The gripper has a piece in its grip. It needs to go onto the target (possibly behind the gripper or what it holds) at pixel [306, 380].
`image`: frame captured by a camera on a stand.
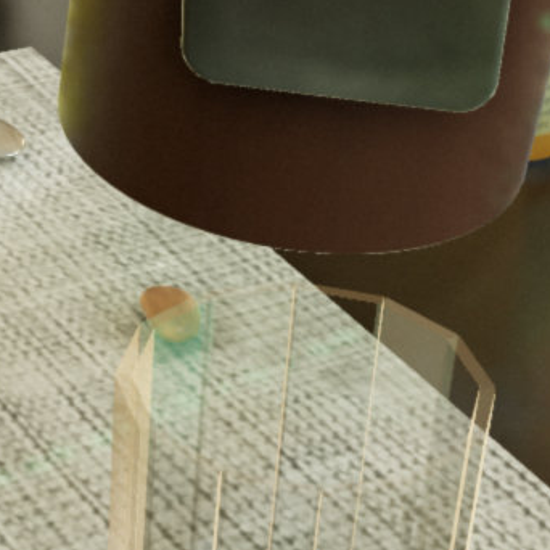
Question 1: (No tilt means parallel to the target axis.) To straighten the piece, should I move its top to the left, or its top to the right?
Top to the left
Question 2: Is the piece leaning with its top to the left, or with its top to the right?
Top to the right
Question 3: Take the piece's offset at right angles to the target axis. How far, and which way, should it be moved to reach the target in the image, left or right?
3 mm right
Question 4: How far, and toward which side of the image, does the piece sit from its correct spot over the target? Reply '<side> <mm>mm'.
left 3mm
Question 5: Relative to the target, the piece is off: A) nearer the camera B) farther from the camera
B
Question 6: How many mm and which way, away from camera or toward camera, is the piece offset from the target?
4 mm away from the camera.
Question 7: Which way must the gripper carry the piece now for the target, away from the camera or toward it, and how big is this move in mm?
Toward the camera, 4 mm.
